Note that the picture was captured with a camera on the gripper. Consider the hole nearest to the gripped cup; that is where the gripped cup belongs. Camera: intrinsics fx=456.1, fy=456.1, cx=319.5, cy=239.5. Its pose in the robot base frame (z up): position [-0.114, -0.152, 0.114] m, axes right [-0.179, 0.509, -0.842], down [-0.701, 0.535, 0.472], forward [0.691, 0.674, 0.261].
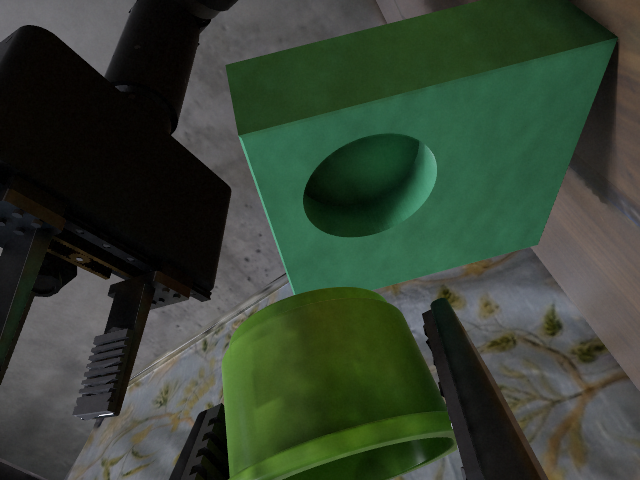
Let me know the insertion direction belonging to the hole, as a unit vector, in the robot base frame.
[1.00, -0.09, 0.00]
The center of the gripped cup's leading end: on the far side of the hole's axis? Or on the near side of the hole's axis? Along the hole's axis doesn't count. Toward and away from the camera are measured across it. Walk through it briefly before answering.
Leading end at (311, 330), hole at (370, 191)
Gap along the axis ≈ 54.7 mm
Pushed straight in, it lands at (273, 175)
Its miss has a component of 47.3 px to the near side
Scale that way ≈ 2.22 px/mm
Offset = 47.3 / 2.22 = 21.3 mm
Final answer: near side
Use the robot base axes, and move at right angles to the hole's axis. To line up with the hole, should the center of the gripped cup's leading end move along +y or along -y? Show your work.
Move right ≈ 28.0 mm, along [0.02, 0.27, -0.96]
Move to the far side ≈ 21.3 mm, along [0.09, 0.96, 0.27]
y: 28.0 × 0.27 + 21.3 × 0.96 = 28.0 mm
Final answer: +y
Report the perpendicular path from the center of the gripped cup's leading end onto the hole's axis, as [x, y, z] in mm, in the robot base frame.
[2.5, 28.0, -21.1]
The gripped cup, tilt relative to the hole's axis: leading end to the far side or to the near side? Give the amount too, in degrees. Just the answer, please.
near side, 4°
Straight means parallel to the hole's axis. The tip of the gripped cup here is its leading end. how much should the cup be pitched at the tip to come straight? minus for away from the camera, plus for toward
-4°
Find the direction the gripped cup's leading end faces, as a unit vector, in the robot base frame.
[0.99, -0.16, -0.01]
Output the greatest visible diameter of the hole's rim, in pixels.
141 px
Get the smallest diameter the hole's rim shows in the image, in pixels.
94 px
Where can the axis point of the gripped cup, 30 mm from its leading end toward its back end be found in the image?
(348, 469)
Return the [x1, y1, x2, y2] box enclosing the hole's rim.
[303, 133, 437, 237]
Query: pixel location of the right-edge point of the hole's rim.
(437, 168)
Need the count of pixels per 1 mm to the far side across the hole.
2.0
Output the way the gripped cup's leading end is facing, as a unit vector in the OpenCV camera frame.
[-0.25, -0.78, 0.57]
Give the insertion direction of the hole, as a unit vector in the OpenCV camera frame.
[-0.22, -0.75, 0.63]
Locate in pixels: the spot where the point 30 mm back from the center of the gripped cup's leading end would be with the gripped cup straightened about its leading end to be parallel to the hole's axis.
(344, 468)
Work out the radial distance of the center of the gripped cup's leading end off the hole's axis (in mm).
35.1 mm
